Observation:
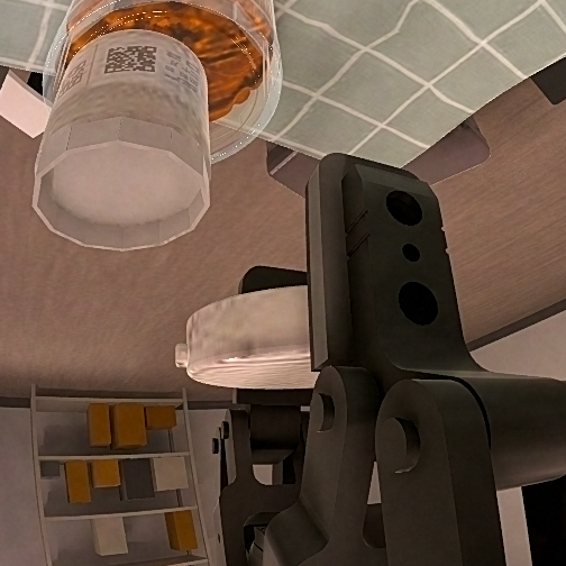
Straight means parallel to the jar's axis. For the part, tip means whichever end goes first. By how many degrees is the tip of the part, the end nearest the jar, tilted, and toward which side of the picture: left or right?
5° to the right
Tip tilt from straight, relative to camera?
6° toward the camera.
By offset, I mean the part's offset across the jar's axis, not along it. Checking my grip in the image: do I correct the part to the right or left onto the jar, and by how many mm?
Left, 45 mm
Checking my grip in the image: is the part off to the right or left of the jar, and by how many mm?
Right, 45 mm
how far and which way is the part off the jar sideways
45 mm right
